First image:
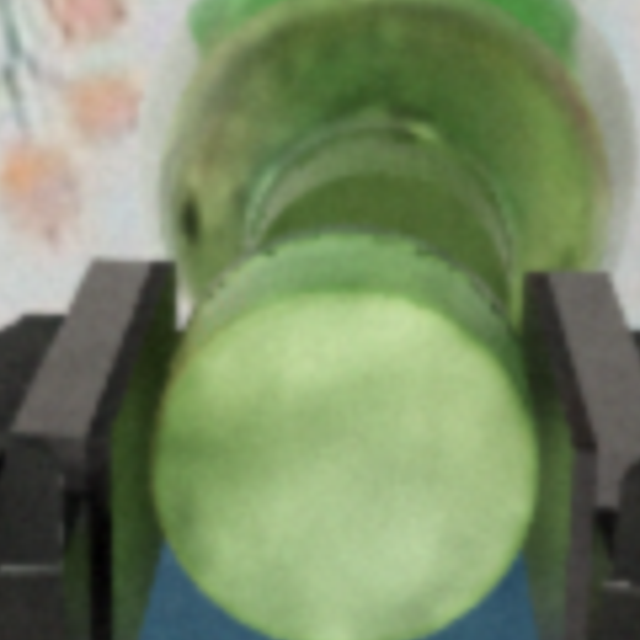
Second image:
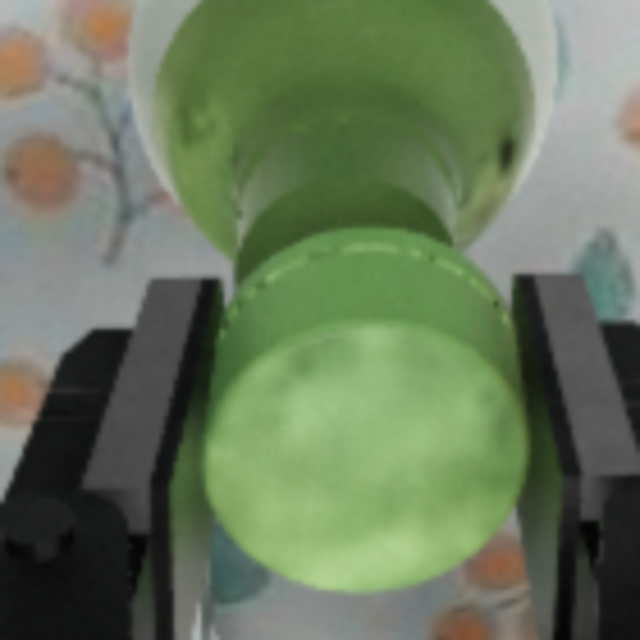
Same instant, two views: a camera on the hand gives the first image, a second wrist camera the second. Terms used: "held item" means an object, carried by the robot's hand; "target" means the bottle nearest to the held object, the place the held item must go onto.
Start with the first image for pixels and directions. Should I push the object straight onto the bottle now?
No. Move the object 1.7 mm to the right and 2.3 mm toward the viewer. Then push it straight on.
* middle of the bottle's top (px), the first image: (375, 303)
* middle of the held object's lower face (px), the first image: (348, 397)
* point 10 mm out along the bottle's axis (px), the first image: (373, 337)
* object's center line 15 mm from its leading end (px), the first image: (344, 467)
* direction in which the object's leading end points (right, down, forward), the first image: [0.04, -0.20, 0.98]
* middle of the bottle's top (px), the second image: (347, 276)
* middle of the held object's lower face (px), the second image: (366, 359)
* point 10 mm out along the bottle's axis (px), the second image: (348, 326)
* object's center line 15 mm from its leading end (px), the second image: (367, 454)
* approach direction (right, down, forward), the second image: [-0.11, -0.34, 0.93]
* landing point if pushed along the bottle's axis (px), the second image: (363, 259)
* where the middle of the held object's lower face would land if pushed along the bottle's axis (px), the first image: (356, 324)
